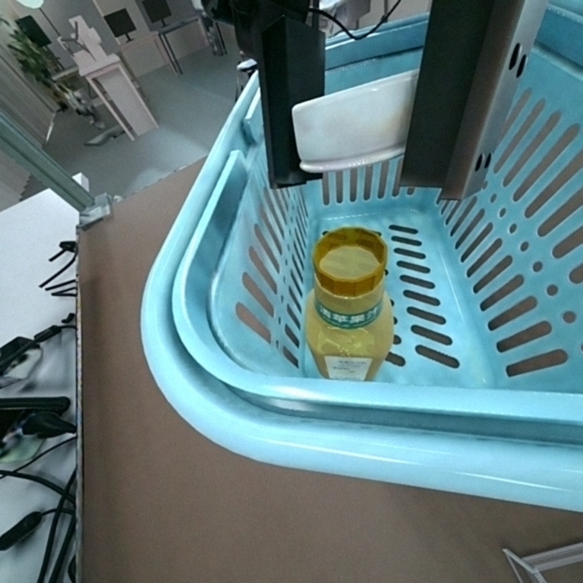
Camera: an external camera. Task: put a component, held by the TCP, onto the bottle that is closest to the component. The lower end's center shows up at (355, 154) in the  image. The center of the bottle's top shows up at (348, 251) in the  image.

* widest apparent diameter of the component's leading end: 123 px
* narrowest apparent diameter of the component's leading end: 24 px
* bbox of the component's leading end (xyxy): [300, 138, 421, 173]
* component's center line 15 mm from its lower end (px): (354, 97)
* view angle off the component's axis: 80 degrees
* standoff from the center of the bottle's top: 0.0347 m
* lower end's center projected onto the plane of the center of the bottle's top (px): (352, 229)
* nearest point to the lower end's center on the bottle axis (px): (351, 178)
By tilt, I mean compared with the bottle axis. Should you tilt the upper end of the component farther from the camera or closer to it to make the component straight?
closer
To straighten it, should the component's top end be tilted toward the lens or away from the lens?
Toward the lens, 17 degrees.
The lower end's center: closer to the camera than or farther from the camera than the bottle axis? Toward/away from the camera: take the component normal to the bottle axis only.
farther
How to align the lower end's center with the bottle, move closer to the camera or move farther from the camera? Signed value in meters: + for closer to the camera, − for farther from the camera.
0.0138
